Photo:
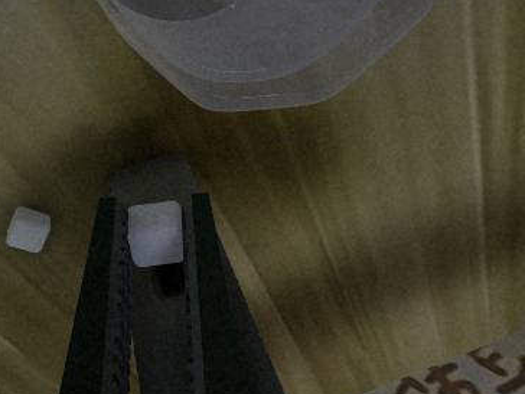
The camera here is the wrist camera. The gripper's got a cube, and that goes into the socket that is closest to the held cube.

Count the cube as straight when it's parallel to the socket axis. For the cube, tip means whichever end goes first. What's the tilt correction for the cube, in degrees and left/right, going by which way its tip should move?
7° right
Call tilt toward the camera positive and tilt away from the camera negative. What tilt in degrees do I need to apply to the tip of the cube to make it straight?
+7°
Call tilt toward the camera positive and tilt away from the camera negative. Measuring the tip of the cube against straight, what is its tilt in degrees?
-7°
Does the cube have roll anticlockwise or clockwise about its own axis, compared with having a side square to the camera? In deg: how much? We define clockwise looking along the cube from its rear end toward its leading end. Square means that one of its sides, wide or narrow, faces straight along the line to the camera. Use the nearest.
2° clockwise
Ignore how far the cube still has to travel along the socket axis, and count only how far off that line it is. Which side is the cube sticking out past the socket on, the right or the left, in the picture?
left
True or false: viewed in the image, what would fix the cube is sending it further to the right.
True
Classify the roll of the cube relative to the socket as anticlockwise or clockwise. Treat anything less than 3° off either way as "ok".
Clockwise
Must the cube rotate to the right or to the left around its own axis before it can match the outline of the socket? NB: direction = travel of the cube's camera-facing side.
Right
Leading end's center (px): [159, 251]
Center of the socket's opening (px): [183, 272]
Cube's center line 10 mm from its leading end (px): [155, 229]
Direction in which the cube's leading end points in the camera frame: [0.12, 0.69, 0.71]
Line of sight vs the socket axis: 44°
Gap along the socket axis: 12.6 mm
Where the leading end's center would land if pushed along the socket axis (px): [169, 279]
